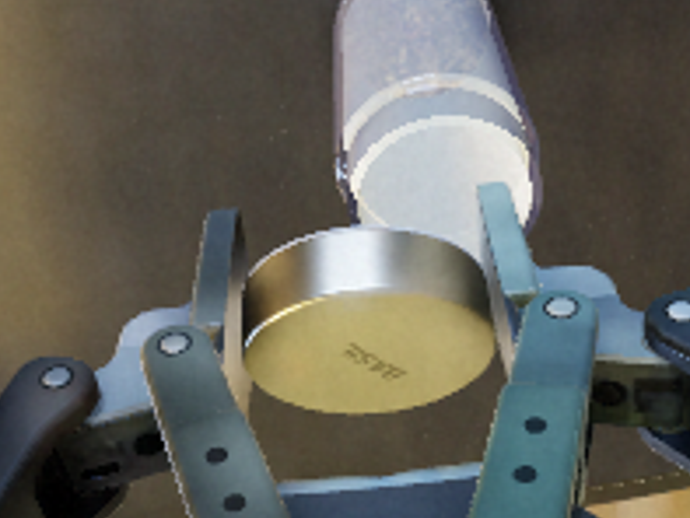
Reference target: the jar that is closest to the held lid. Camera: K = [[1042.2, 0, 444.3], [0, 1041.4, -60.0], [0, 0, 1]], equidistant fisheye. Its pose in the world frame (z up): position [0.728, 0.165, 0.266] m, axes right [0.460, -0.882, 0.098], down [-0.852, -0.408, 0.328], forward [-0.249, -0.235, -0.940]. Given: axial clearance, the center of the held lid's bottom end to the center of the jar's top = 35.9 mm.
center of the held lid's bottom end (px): (364, 296)
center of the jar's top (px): (439, 169)
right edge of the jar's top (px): (539, 157)
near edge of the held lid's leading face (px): (351, 225)
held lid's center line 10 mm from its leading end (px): (368, 342)
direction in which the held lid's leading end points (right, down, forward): [-0.12, -0.61, 0.78]
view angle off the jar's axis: 32°
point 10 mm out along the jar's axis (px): (444, 195)
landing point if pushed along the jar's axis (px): (359, 191)
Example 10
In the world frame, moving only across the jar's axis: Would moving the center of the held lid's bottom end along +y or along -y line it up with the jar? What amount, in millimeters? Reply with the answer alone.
13.1 mm -y
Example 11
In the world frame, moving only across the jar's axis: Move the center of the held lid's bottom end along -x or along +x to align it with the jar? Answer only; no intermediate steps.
+x
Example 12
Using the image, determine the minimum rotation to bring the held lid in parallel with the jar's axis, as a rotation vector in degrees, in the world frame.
[-10, 16, 0]
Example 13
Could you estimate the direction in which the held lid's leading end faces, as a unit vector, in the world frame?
[0.27, 0.17, -0.95]
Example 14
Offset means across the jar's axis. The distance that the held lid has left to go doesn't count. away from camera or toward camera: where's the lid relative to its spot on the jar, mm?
away from camera, 3.1 mm
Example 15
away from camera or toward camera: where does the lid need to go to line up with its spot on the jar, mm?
toward camera, 3.1 mm
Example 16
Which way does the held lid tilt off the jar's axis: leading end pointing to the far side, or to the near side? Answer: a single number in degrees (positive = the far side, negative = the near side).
-19
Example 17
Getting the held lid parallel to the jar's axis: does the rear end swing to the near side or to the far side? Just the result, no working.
near side
